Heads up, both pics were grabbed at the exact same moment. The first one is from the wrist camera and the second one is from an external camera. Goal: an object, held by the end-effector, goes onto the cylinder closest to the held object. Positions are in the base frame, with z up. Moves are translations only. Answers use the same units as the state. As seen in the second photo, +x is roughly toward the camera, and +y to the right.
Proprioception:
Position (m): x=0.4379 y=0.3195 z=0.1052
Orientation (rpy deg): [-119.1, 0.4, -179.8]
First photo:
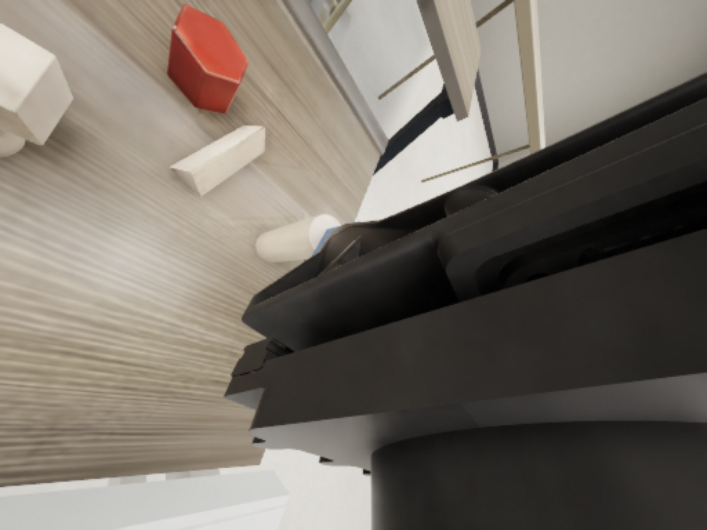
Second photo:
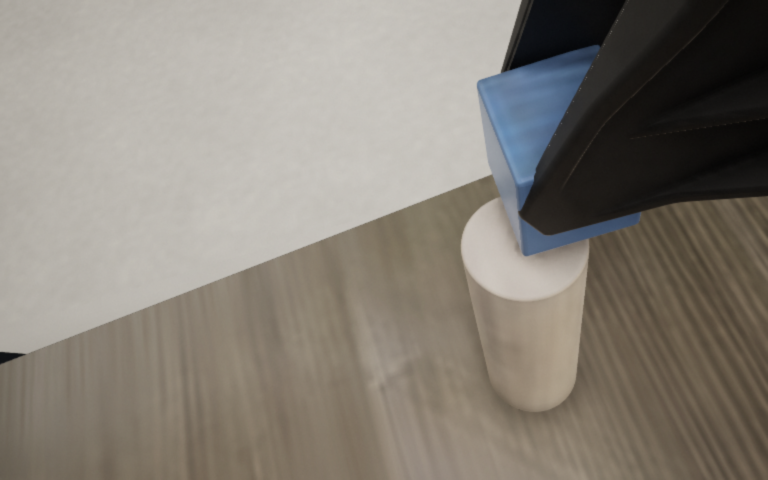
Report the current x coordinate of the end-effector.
0.4379

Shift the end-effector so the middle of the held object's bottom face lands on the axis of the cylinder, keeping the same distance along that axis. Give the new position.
x=0.4490 y=0.3090 z=0.1052
